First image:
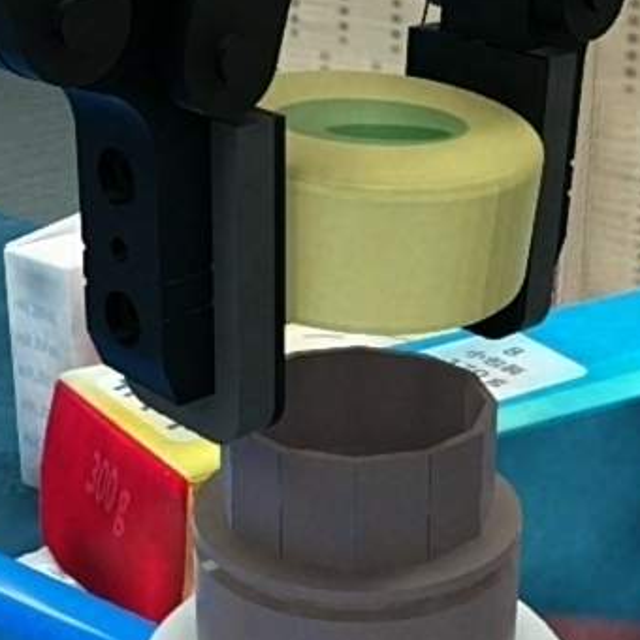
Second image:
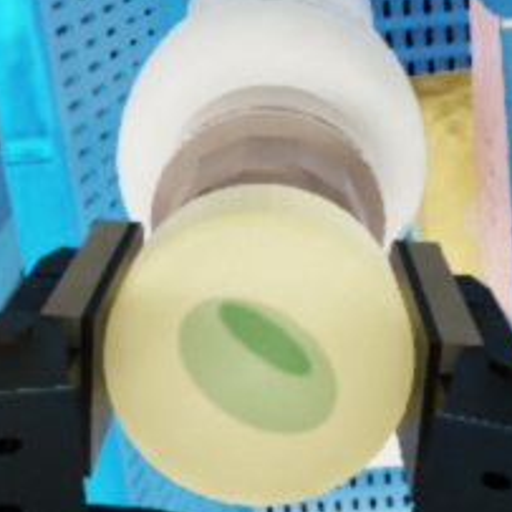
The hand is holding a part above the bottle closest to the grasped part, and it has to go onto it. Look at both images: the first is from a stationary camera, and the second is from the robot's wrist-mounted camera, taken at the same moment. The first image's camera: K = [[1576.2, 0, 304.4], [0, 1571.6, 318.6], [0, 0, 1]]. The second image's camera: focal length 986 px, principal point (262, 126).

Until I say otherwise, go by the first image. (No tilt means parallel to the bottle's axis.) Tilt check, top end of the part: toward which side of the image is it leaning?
Right
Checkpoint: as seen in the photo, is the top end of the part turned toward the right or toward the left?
right
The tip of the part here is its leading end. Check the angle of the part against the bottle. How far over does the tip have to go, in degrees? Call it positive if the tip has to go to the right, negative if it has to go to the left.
+5°
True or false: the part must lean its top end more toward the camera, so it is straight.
False
